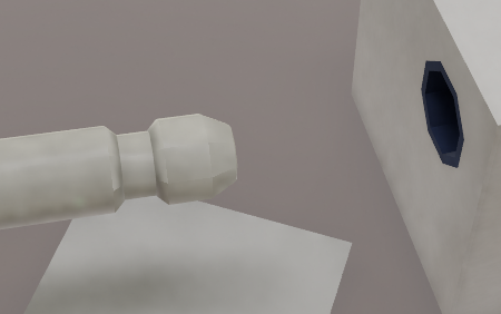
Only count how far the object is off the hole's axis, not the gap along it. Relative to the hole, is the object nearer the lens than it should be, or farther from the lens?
Nearer
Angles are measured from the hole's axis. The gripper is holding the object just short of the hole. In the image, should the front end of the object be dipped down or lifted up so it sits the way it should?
up
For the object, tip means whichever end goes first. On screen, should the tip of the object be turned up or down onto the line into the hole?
up
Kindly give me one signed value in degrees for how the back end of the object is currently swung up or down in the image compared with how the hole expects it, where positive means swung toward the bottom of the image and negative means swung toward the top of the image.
-4°
